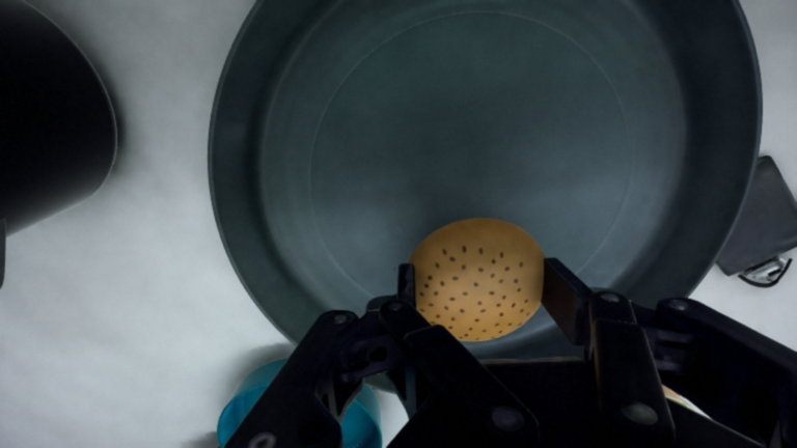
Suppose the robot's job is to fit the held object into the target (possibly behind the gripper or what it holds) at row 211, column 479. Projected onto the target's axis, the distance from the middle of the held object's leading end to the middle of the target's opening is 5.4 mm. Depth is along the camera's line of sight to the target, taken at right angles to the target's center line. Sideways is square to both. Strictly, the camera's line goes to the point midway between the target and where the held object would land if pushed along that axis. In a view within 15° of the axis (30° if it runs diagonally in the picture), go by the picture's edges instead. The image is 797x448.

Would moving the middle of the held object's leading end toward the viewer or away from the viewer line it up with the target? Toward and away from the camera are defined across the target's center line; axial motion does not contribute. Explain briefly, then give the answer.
Leading end at (473, 276), target at (479, 211)
Gap along the axis ≈ 5.4 mm
Pushed straight in, it lands at (471, 270)
Its miss has a component of 51.1 px away from the viewer
Scale that way ≈ 1.81 px/mm
Offset = 51.1 / 1.81 = 28.2 mm
=> toward
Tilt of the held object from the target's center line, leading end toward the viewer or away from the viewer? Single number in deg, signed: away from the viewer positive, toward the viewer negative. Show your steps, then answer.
Leading end at (473, 276)
20 mm back along its center line: (483, 302)
If it were straight, that would be at (482, 300)
The difference has a component of 2.6 px away from the viewer
At about 1.88 px/mm, that's 2.6 / 1.88 = 1.4 mm
Its rear end leans asin(1.4 / 20) = 4° that way, so its leading end points toward the viewer
=> -4
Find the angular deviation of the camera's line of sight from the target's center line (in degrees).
25°
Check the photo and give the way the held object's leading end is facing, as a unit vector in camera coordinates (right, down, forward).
[-0.03, -0.45, 0.89]
